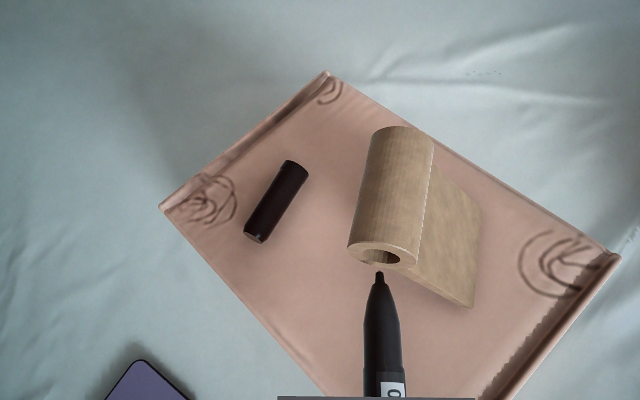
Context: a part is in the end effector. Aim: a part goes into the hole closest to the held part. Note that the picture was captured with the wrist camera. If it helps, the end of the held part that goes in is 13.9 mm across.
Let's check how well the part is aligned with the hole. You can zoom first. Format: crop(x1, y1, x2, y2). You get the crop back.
crop(300, 190, 510, 400)
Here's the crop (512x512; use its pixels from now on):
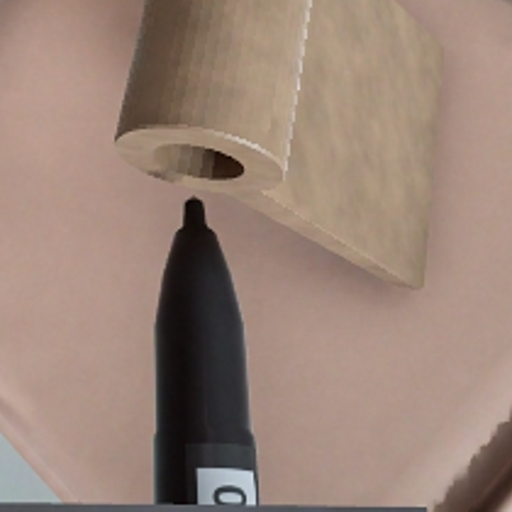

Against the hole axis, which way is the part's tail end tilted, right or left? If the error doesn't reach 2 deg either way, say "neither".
right

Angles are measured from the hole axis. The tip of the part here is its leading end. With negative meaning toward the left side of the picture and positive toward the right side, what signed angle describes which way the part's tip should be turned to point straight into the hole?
+12°

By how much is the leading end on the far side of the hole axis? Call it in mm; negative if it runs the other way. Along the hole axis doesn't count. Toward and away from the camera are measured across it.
6.7

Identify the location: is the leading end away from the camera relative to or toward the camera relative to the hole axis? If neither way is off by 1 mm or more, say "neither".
away

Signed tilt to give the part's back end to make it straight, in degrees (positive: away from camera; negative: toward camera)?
+4°

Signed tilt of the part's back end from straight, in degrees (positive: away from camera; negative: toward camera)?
-4°

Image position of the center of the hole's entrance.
[198, 162]

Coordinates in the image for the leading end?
[193, 195]

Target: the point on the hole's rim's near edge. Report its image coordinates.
[201, 146]

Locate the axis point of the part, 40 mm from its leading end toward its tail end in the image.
[204, 454]

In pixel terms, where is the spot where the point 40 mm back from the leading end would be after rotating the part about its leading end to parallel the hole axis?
[146, 449]

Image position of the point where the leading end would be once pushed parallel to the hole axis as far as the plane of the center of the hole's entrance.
[196, 176]
